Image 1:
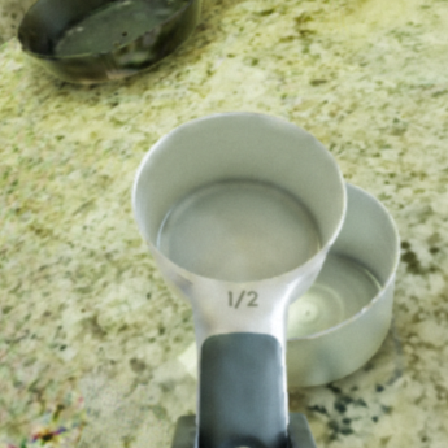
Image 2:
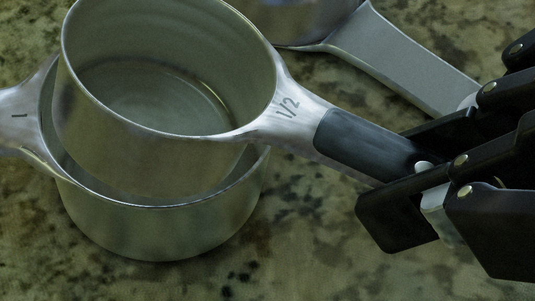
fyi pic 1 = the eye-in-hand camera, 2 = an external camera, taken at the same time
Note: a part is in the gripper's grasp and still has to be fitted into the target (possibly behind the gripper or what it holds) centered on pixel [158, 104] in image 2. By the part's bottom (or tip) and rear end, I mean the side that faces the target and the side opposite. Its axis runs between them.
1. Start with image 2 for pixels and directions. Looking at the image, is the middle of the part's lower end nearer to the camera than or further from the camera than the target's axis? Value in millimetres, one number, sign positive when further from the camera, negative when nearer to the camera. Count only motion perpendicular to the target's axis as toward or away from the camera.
-18
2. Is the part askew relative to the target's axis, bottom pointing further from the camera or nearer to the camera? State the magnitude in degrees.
nearer, 8 degrees
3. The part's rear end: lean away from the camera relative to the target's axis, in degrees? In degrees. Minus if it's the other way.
8
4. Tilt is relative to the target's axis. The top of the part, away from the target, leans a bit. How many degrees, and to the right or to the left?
15° to the right
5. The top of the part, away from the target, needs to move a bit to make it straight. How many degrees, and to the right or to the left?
15° to the left
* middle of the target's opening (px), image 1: [289, 249]
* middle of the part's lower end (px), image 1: [239, 245]
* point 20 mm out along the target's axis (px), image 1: [280, 215]
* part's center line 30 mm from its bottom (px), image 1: [239, 198]
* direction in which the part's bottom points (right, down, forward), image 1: [-0.02, 0.48, 0.88]
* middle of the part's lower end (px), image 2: [146, 127]
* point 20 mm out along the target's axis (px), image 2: [156, 69]
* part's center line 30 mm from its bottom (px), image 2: [168, 64]
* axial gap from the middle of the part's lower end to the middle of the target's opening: 12 mm
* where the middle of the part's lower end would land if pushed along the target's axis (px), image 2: [147, 146]
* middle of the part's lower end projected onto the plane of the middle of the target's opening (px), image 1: [246, 264]
